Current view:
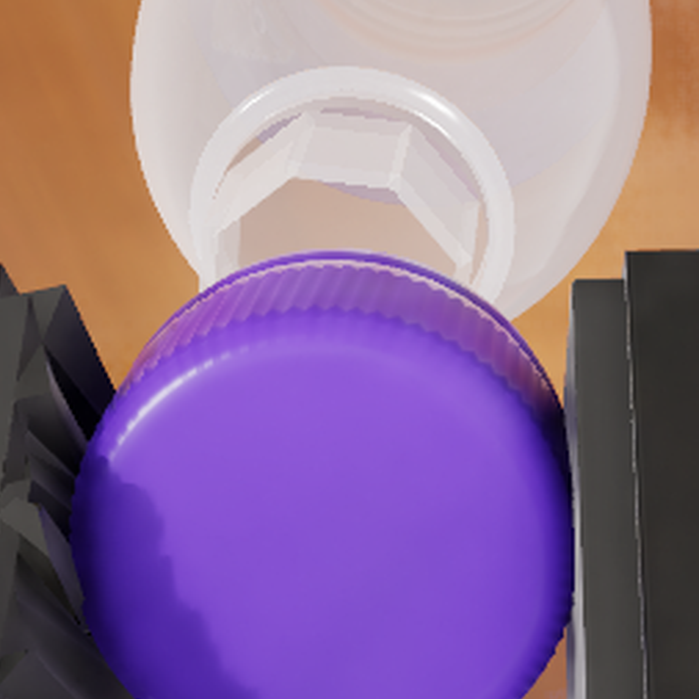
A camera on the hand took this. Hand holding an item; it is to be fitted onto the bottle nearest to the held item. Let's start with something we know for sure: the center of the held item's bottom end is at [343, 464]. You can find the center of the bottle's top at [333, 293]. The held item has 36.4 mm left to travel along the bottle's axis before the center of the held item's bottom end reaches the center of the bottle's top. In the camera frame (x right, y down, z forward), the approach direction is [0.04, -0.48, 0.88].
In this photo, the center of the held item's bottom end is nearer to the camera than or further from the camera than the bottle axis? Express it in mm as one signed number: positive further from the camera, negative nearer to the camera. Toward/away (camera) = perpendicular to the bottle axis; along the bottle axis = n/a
-5.3
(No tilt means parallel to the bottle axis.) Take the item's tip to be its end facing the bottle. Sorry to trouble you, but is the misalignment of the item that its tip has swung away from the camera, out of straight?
Yes
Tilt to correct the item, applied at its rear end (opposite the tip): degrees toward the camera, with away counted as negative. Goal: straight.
-10°
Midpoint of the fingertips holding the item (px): [335, 372]
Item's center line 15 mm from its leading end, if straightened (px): [316, 593]
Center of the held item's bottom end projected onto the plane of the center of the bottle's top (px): [389, 249]
